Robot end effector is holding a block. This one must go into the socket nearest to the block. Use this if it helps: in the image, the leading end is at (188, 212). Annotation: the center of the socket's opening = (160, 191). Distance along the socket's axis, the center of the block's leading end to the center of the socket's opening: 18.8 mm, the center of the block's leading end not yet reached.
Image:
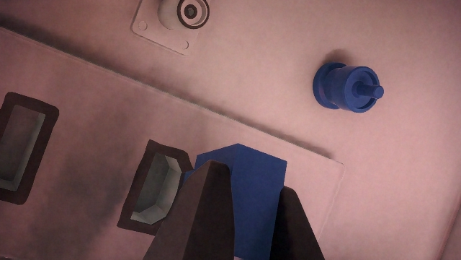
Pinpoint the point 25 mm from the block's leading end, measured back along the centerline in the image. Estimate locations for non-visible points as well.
(248, 204)
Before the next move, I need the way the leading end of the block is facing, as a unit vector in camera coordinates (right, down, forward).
[-0.52, 0.19, 0.83]
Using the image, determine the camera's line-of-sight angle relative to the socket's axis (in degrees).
24°
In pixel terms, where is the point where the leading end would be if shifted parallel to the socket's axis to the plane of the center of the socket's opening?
(161, 191)
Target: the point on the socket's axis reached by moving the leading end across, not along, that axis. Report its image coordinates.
(186, 211)
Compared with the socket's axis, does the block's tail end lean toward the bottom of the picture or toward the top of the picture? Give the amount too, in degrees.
Up, 19°
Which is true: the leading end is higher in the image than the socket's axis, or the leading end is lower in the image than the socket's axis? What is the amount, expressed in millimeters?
Lower, 0.2 mm
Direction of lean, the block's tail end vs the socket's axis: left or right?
Right
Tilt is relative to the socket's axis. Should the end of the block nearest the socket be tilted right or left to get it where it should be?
right
